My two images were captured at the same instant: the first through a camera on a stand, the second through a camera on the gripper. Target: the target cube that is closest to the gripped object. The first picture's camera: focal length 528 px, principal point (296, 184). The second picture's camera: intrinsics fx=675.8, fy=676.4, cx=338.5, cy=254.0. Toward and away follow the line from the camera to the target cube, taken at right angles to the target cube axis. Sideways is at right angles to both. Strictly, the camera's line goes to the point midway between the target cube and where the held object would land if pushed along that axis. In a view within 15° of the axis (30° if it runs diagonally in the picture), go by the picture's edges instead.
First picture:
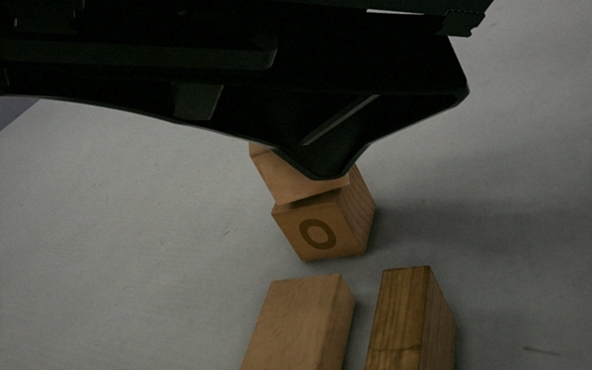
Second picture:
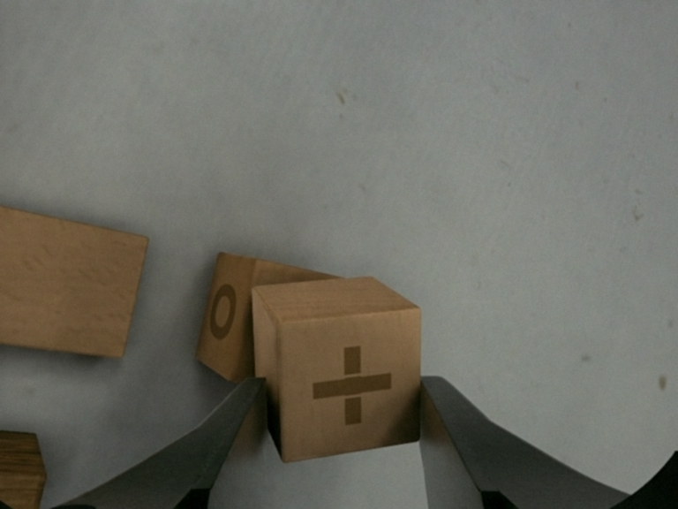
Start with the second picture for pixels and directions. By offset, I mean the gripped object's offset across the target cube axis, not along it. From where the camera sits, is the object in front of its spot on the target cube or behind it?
behind
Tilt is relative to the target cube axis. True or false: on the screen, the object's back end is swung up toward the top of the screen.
False
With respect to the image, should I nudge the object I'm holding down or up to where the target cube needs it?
up
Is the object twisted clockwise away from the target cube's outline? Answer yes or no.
No
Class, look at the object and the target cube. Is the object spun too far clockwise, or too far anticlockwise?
anticlockwise
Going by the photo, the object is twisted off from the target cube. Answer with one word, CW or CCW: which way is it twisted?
CCW
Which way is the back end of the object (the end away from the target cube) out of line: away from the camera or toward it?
Toward it
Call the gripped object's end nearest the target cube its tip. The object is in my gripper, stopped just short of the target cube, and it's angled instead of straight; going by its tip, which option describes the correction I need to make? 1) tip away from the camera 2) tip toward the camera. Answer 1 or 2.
2
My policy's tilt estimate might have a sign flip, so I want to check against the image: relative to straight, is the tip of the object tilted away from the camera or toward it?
The tip is tilted away from the camera.
